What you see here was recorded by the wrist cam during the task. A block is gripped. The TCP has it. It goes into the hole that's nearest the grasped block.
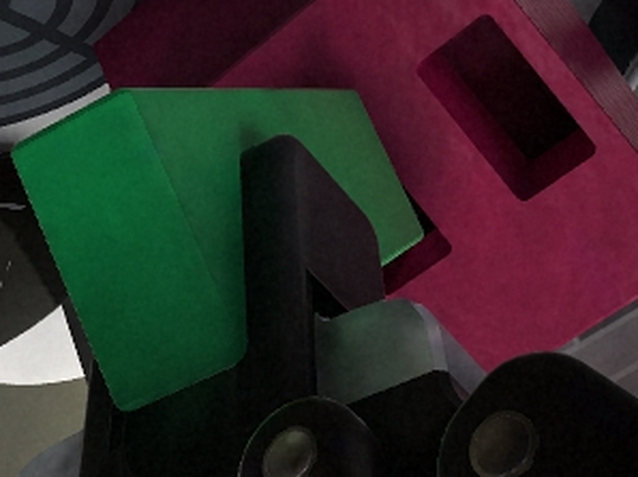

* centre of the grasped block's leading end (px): (354, 178)
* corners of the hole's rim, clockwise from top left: (281, 168), (348, 117), (455, 250), (385, 298)
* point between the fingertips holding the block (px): (237, 224)
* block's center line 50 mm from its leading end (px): (258, 208)
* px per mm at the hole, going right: 5.6
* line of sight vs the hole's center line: 22°
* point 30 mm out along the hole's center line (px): (328, 273)
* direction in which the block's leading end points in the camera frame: [0.31, 0.02, 0.95]
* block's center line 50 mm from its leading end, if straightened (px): (275, 293)
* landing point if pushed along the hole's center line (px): (358, 172)

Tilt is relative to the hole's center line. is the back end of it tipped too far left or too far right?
left

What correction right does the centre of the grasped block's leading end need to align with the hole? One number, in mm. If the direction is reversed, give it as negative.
+1.6

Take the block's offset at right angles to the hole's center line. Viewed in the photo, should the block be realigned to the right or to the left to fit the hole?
Right

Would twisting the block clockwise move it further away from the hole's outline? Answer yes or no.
Yes

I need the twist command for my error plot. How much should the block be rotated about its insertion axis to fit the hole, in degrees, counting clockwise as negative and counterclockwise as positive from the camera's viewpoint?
11°

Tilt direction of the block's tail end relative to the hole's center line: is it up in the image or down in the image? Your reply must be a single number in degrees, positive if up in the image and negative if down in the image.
+13

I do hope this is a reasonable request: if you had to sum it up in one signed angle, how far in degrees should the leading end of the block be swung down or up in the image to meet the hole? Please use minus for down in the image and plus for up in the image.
+13°

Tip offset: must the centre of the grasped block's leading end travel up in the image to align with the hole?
no

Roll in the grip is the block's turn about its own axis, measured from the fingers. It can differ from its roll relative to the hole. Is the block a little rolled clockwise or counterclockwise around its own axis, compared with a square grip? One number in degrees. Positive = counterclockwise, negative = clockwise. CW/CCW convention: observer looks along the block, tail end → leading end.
-1
